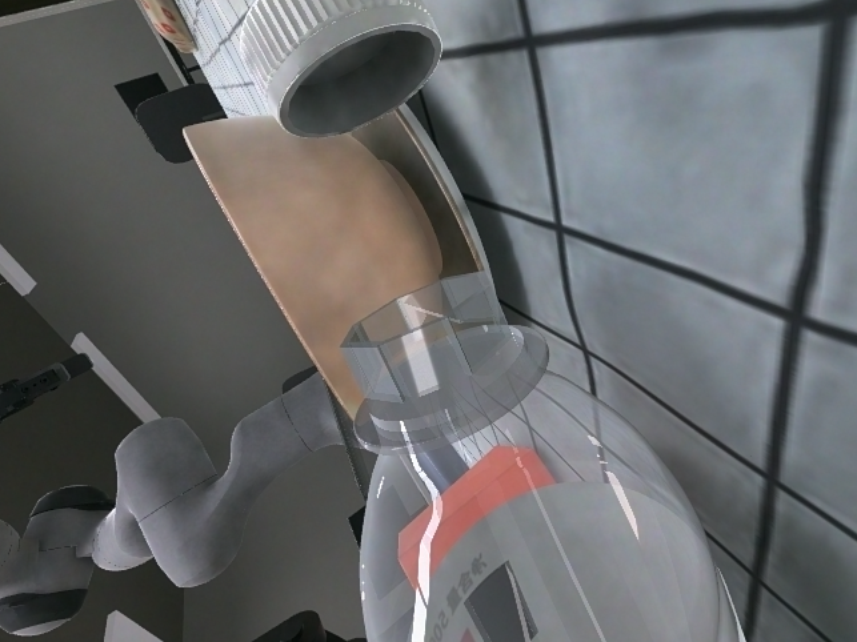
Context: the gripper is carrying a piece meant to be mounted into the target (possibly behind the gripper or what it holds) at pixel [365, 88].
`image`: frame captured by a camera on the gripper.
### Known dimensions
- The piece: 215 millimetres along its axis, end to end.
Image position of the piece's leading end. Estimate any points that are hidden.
(417, 306)

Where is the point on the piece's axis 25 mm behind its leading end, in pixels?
(479, 445)

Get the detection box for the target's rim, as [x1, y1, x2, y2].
[289, 30, 434, 134]

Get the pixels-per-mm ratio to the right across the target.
6.2

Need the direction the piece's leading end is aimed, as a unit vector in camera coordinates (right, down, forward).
[-0.37, -0.91, -0.19]

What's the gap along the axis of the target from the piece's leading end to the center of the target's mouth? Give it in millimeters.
34.7 mm

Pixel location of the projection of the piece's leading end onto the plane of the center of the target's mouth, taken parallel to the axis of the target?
(300, 104)

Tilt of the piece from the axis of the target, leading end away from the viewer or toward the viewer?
Toward

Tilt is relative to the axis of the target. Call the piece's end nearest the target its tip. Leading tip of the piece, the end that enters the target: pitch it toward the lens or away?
Away

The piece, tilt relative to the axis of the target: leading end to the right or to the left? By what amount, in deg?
6.4° right

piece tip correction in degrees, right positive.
-6.4

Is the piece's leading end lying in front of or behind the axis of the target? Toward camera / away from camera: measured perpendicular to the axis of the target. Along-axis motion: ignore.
In front

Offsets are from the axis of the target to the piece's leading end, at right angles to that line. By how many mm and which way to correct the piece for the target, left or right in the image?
9.9 mm right

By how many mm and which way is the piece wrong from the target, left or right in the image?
9.9 mm left
